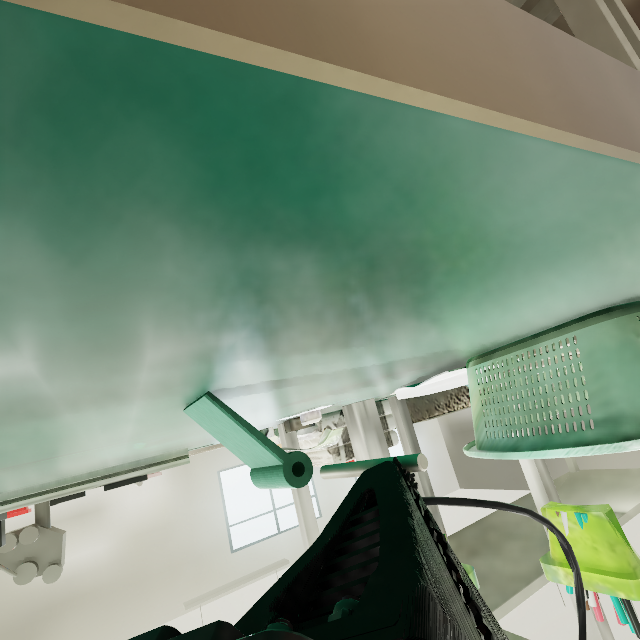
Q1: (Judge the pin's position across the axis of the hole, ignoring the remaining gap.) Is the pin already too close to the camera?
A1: No
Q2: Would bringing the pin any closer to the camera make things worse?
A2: No
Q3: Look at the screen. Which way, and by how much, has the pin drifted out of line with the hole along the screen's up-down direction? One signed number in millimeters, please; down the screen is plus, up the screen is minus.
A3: +2.4 mm
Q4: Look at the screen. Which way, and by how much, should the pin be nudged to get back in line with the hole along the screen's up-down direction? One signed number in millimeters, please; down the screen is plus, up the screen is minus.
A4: -2.4 mm
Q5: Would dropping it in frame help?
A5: No
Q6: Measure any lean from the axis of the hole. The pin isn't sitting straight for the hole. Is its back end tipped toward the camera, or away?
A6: Away
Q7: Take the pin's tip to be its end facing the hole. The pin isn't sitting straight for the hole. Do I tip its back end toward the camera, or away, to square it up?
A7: Toward
